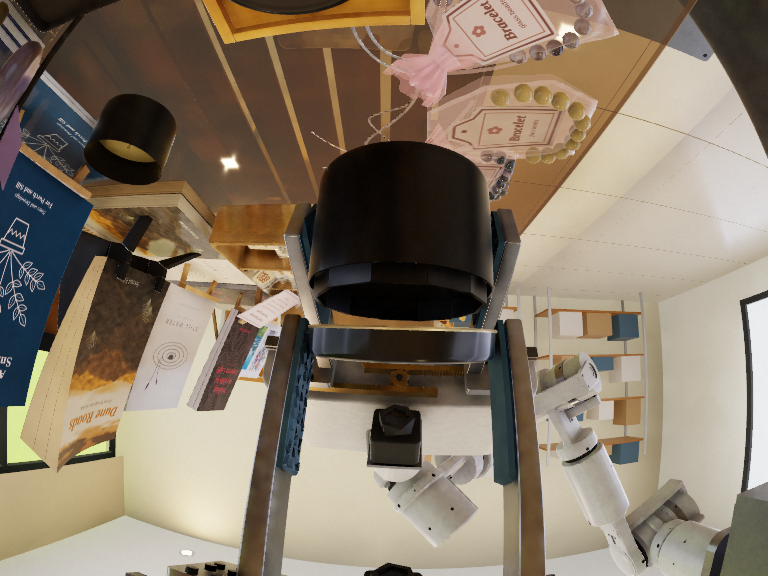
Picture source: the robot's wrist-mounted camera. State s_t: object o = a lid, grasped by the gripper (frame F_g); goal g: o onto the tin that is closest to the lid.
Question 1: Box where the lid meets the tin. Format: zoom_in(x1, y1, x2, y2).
zoom_in(260, 160, 550, 450)
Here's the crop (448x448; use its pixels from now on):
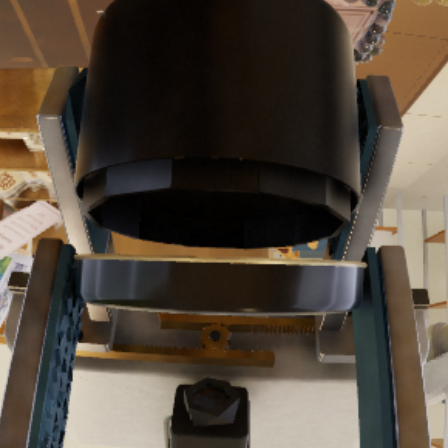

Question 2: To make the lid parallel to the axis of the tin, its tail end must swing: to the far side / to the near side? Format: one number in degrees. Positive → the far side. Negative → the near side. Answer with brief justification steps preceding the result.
If it were straight, the lid would be seen about 81° from end-on
It's seen about 89° from end-on
Its tail end leans 89 - 81 = 8° to the far side, so its leading end points to the near side
Final answer: -8

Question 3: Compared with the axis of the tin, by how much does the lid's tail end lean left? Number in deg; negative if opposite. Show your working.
Leading end at (220, 261)
10 mm back along its center line: (219, 304)
If it were straight, that would be at (218, 303)
The difference has a component of 0.7 px right
At about 4.34 px/mm, that's 0.7 / 4.34 = 0.2 mm
Its tail end leans asin(0.2 / 10) = 1° that way, so its leading end points left
Final answer: -1

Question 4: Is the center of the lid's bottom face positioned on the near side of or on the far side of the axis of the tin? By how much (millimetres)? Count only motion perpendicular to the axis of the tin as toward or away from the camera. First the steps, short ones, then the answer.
Leading end at (220, 261), tin at (215, 225)
Gap along the axis ≈ 6.8 mm
Pushed straight on, it lands at (221, 232)
Its miss has a component of 6.9 px to the far side
Scale that way ≈ 0.93 px/mm
Offset = 6.9 / 0.93 = 7.4 mm
Final answer: 7.4 mm to the far side

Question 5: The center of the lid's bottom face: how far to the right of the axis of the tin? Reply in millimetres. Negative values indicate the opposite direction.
1.4

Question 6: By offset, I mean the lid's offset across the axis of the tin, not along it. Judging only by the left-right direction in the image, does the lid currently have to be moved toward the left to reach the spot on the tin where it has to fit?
Yes

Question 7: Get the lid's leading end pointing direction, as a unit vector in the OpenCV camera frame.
[0.03, -0.99, 0.13]
